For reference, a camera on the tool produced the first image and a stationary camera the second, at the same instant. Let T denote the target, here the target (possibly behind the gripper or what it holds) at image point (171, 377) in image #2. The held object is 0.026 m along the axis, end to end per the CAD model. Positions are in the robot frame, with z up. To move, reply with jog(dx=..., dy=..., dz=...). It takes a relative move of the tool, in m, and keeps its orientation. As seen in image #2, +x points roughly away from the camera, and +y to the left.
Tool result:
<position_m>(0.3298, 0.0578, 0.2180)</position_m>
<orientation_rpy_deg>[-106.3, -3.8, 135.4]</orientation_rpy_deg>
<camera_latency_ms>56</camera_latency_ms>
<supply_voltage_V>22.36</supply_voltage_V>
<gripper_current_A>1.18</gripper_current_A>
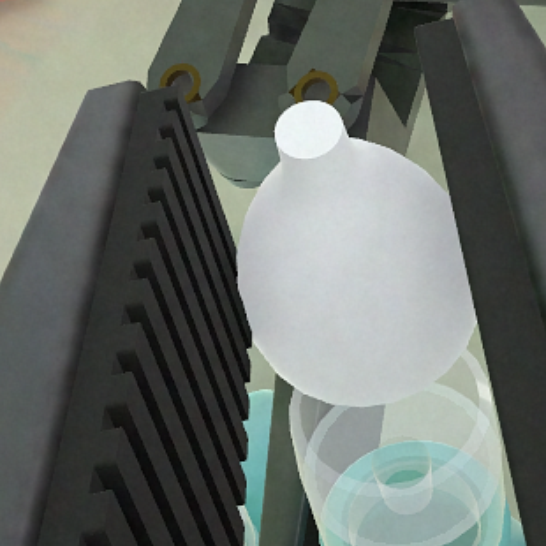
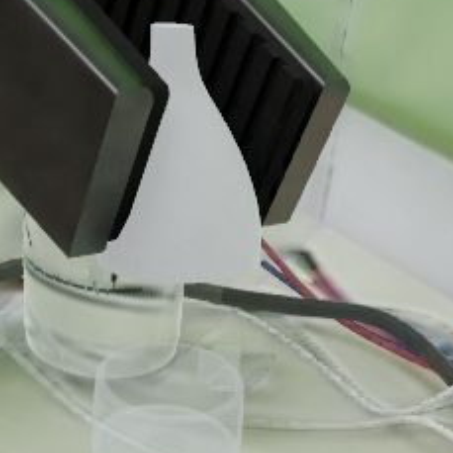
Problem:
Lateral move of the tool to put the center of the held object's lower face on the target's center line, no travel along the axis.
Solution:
jog(dx=-0.0003, dy=-0.0003, dz=0.0000)

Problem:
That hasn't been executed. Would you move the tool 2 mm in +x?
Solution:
jog(dx=0.0020, dy=0.0000, dz=0.0000)

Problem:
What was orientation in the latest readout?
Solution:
[-106.3, -3.8, 135.4]
